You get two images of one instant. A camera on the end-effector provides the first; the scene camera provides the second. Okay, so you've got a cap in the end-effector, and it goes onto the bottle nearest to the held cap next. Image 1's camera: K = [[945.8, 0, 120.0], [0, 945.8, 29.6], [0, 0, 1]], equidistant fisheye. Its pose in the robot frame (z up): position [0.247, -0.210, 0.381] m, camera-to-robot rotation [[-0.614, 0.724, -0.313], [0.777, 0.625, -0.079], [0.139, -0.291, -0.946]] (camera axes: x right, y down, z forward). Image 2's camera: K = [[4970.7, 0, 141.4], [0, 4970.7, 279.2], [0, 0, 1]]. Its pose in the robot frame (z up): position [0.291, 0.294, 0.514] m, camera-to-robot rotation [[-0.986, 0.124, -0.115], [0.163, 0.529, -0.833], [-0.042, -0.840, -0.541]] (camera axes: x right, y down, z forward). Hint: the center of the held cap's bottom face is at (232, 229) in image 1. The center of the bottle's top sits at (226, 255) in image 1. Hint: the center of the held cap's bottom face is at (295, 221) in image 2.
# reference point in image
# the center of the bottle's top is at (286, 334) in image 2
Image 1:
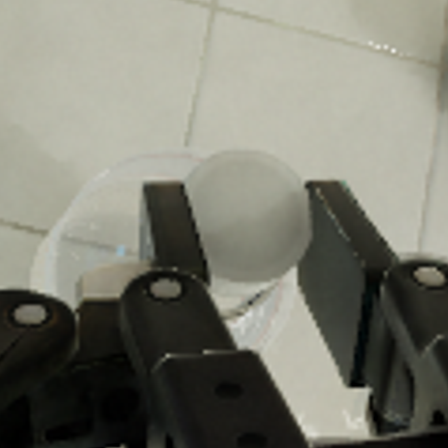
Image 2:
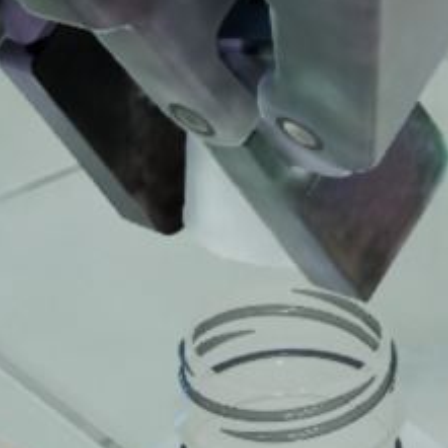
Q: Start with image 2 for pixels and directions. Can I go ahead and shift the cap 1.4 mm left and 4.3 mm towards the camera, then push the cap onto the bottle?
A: No. Swing the cap's tail end 2° left and 8° towards the camera, pivoting on its leading end. Then make that move, and slide it straight on.
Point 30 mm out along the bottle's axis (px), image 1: (269, 244)
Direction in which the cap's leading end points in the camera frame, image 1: [-0.08, 0.41, 0.91]
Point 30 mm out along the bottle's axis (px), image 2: (279, 112)
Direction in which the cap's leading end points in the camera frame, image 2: [0.00, 0.90, 0.43]
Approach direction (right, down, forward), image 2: [0.04, 0.84, 0.54]
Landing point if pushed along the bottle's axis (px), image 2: (297, 313)
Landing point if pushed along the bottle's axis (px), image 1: (216, 235)
